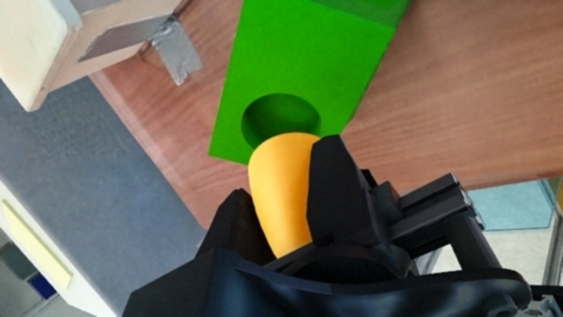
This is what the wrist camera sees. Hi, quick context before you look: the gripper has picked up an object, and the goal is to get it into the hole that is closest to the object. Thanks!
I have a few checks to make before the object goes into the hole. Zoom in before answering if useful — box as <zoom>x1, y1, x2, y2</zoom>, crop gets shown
<zoom>180, 30, 440, 290</zoom>
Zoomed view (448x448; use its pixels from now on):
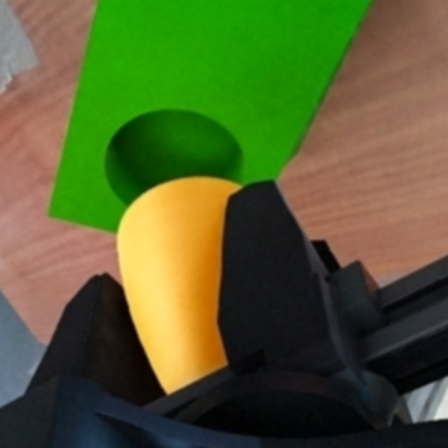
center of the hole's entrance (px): [174, 169]
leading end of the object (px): [195, 235]
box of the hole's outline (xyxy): [104, 109, 245, 221]
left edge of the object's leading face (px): [117, 236]
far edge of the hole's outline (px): [172, 222]
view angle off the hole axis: 37 deg
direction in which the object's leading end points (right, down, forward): [-0.06, -0.67, 0.74]
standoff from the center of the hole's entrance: 2.76 cm
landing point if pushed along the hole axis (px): [197, 162]

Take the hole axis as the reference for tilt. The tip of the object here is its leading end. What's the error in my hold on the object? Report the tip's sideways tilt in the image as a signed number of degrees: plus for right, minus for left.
-6°

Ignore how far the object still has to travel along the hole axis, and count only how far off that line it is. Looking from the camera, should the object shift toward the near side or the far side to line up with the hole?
Far side

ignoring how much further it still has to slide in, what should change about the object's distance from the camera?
make it farther
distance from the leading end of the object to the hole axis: 0.64 cm
